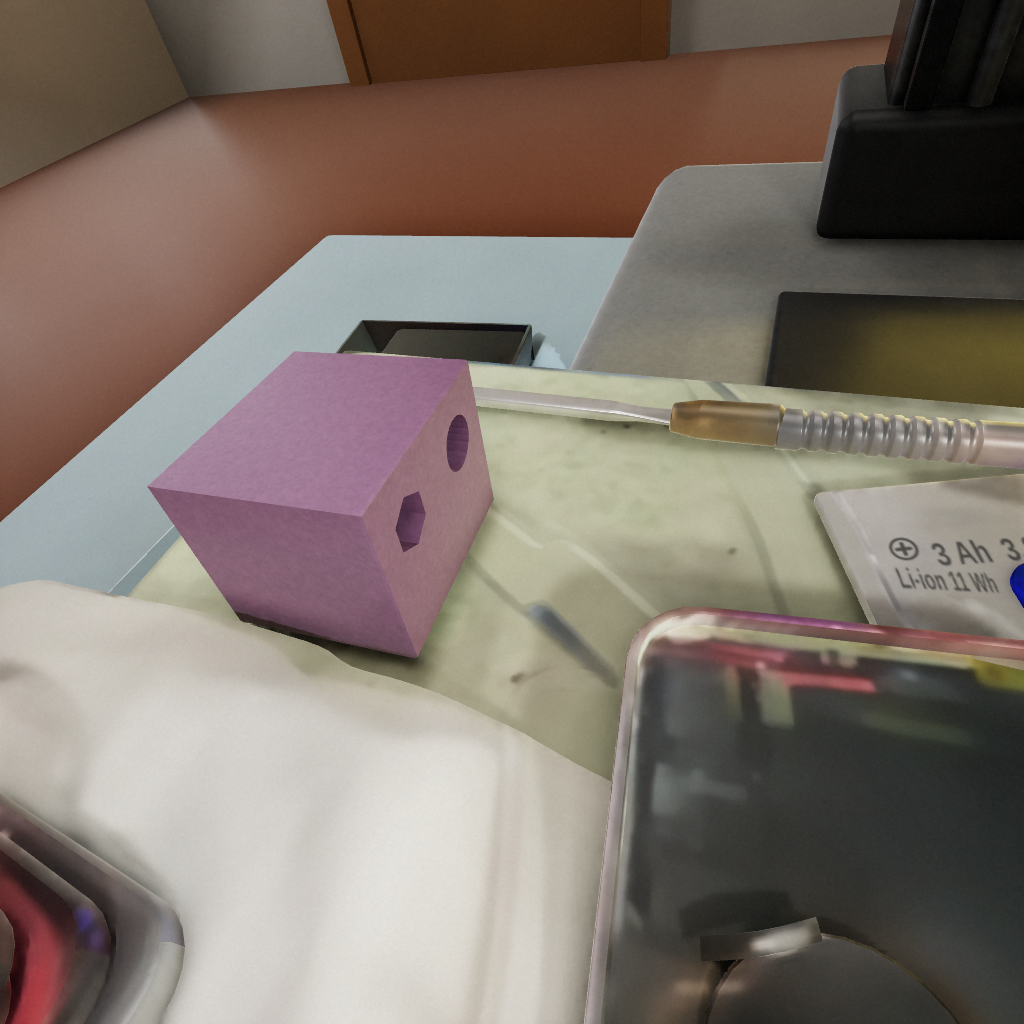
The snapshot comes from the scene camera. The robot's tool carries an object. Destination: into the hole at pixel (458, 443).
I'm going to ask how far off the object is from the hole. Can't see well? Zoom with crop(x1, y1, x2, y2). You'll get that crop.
crop(400, 170, 910, 680)
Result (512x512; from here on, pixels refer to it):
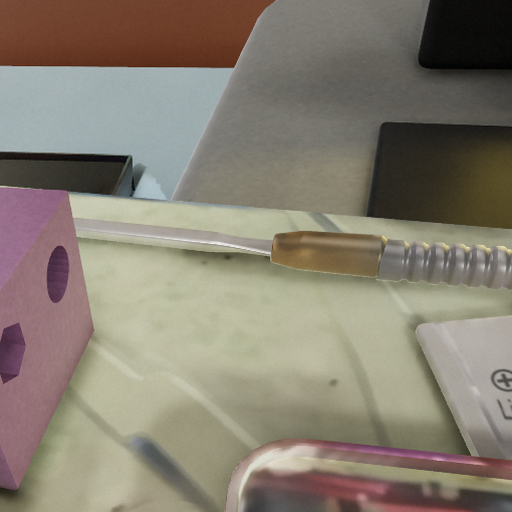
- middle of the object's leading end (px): (272, 248)
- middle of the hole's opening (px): (58, 274)
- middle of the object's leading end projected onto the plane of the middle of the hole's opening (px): (74, 233)
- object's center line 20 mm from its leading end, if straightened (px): (380, 255)
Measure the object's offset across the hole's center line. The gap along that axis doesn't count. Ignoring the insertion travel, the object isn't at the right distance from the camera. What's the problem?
It's too far from the camera.
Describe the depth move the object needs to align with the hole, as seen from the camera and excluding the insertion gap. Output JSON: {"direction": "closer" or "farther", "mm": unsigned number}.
{"direction": "closer", "mm": 7.2}
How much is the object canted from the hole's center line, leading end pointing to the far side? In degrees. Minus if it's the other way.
1
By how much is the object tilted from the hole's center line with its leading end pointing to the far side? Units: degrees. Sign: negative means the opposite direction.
1
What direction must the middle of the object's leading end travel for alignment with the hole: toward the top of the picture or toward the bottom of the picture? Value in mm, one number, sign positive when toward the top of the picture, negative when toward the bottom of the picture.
-8.9
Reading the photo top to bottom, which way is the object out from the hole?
Toward the top
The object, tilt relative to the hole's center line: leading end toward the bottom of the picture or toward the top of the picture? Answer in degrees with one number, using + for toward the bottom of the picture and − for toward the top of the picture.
0
